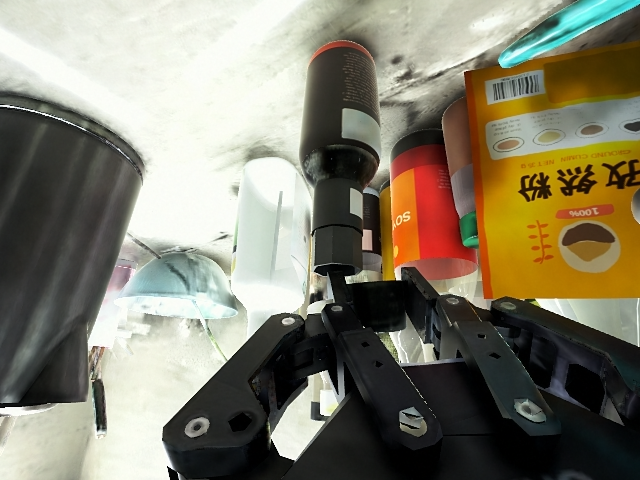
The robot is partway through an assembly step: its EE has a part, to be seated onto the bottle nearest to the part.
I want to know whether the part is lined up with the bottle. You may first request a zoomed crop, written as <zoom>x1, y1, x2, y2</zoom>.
<zoom>230, 150, 460, 380</zoom>
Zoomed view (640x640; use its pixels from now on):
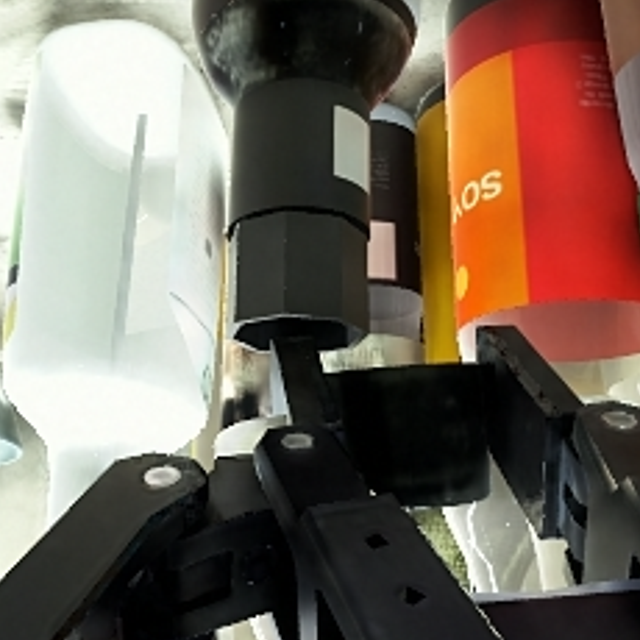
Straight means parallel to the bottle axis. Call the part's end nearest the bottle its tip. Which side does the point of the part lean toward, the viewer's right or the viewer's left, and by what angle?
The viewer's left, 5°
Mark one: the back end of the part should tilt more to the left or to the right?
left
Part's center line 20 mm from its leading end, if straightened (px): [392, 478]
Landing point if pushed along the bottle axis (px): [388, 331]
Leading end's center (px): [389, 369]
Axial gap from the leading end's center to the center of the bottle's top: 7.6 mm
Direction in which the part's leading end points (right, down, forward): [-0.08, -0.98, 0.18]
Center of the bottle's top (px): [296, 336]
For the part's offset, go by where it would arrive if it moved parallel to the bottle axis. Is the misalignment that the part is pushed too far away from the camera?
No
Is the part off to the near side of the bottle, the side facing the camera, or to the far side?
near
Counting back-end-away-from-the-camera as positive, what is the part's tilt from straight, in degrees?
12 degrees
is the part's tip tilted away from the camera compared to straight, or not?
no
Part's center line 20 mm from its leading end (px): [400, 478]
